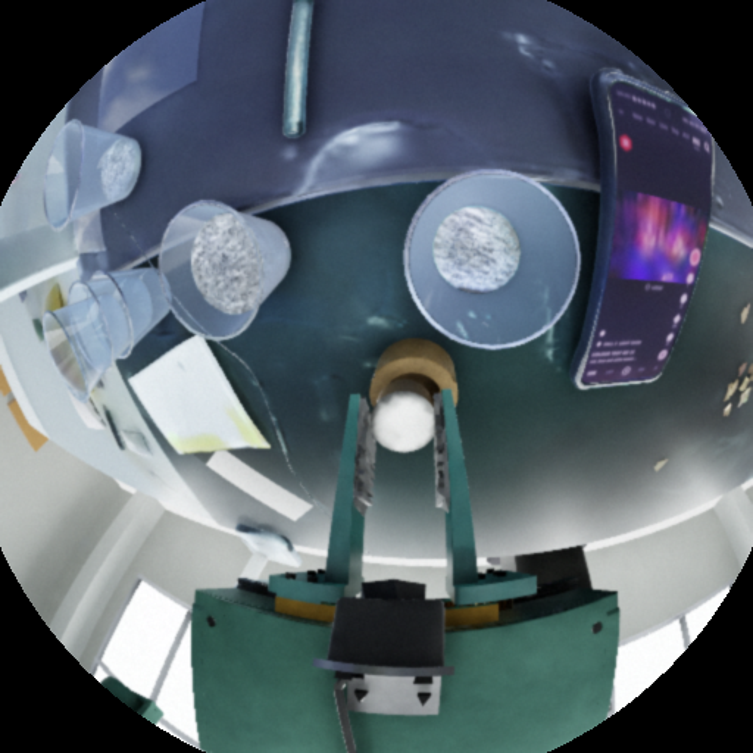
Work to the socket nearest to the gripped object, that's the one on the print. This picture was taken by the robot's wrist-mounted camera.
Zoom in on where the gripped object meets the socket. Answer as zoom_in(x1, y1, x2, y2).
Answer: zoom_in(350, 320, 500, 470)
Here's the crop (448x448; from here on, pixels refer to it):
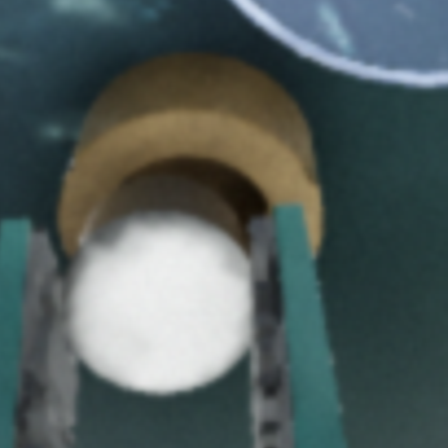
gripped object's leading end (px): (163,250)
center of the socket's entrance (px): (189,229)
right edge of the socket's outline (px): (273,239)
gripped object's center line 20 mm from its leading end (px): (159,304)
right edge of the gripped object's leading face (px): (244,258)
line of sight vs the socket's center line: 35°
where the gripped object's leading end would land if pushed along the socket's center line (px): (165,235)

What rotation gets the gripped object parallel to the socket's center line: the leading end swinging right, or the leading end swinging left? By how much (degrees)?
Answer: right, 2°

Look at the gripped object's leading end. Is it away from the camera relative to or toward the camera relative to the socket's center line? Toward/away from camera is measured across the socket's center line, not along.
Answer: away

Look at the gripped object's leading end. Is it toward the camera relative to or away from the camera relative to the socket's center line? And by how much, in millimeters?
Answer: away, 1.7 mm

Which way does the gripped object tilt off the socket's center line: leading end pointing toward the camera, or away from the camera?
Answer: away

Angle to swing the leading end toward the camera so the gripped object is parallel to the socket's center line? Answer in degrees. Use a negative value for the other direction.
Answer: 12

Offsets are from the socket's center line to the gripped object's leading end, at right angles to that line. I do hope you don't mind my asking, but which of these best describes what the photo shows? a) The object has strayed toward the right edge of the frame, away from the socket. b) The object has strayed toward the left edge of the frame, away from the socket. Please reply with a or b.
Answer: b
